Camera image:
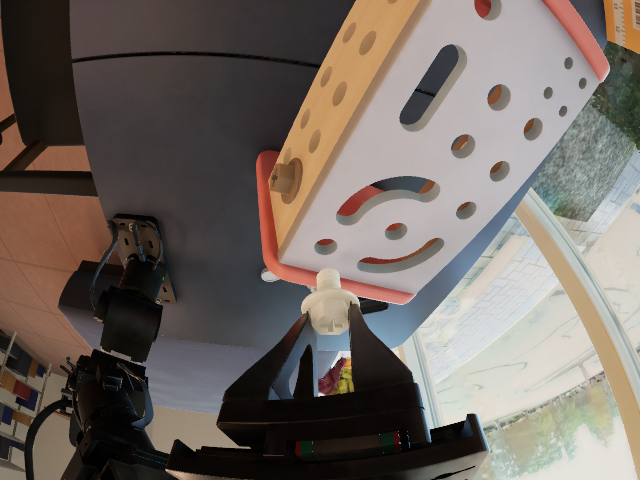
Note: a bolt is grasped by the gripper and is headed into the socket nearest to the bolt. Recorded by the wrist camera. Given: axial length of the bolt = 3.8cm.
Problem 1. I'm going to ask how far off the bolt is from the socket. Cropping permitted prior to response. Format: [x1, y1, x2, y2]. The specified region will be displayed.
[240, 210, 370, 340]
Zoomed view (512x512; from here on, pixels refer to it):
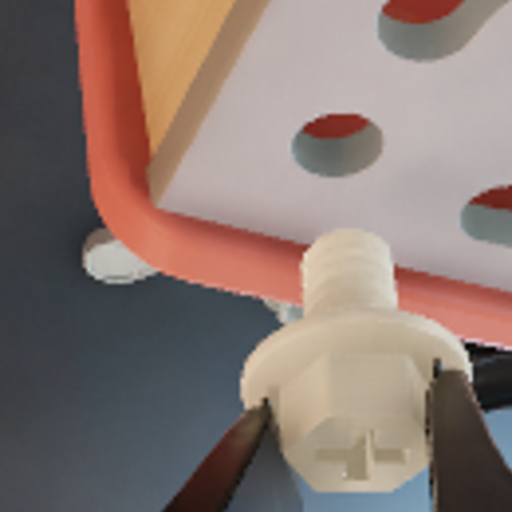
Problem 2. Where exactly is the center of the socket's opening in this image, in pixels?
(337,146)
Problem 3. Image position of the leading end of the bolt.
(348,251)
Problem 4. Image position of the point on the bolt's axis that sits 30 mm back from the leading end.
(360,406)
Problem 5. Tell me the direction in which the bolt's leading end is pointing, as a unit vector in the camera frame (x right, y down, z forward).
[-0.04, -0.65, 0.76]
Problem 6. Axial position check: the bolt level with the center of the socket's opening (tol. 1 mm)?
No
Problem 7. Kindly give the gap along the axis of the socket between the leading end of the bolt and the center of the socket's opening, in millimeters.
18.2 mm
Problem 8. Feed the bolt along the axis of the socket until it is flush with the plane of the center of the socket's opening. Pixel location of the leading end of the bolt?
(337,166)
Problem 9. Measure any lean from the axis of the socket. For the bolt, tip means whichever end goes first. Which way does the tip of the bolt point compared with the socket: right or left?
Right
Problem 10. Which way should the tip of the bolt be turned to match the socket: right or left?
Left
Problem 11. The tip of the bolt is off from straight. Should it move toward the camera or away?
toward
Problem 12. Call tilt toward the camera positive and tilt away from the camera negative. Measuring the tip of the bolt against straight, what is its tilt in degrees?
-5°
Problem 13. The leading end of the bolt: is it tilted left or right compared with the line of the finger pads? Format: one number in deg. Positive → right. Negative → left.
0
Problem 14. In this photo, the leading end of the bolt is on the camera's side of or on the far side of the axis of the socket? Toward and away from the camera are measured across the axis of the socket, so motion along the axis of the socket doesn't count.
Far side
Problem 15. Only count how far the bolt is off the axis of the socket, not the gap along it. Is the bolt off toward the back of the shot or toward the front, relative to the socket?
Toward the back
